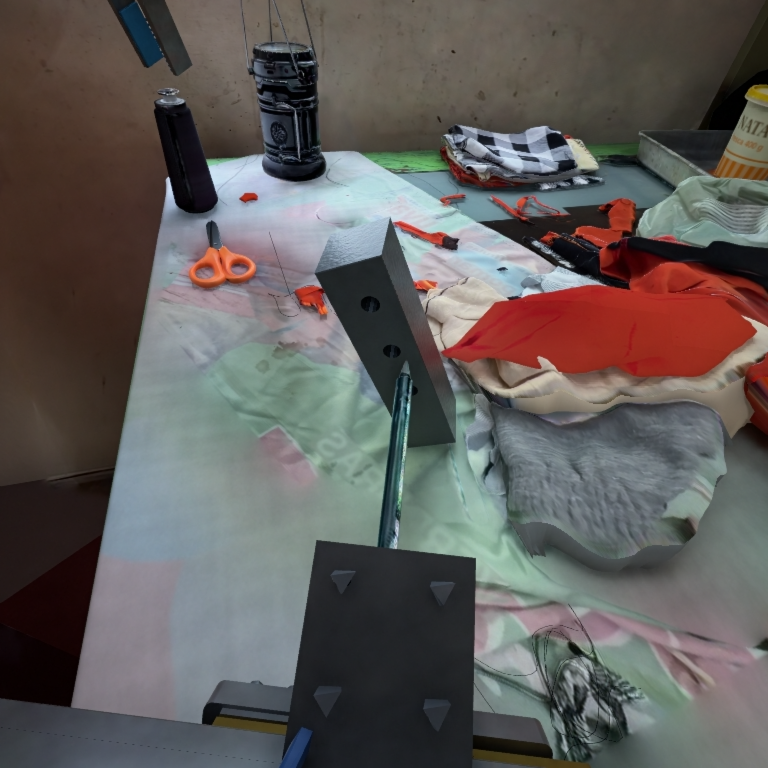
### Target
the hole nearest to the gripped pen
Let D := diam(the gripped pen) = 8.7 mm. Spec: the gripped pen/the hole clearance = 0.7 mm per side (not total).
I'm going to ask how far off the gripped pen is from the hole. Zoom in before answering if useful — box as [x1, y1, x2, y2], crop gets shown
[330, 320, 430, 420]
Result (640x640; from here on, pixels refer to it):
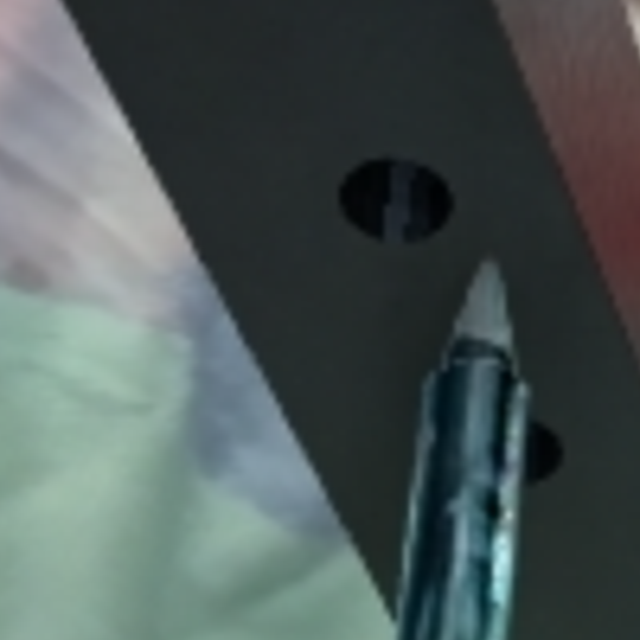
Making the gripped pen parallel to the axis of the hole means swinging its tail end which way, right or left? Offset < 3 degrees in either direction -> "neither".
neither
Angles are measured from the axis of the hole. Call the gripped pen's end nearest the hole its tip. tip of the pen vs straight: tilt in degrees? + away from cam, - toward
-8°
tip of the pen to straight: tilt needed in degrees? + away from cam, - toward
+8°
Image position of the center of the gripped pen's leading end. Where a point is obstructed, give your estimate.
[490, 252]
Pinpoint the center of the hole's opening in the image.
[395, 200]
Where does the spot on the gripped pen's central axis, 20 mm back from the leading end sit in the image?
[471, 442]
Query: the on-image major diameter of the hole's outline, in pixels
114
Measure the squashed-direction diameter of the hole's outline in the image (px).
84
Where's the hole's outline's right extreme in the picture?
[453, 208]
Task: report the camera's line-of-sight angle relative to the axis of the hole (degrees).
43
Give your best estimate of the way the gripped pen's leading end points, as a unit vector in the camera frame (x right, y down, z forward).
[0.11, -0.81, 0.57]
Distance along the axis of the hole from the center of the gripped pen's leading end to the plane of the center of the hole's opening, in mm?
5.6 mm
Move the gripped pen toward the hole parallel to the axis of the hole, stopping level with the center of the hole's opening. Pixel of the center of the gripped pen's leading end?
[495, 208]
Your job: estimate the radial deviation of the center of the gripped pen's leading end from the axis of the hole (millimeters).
8.8
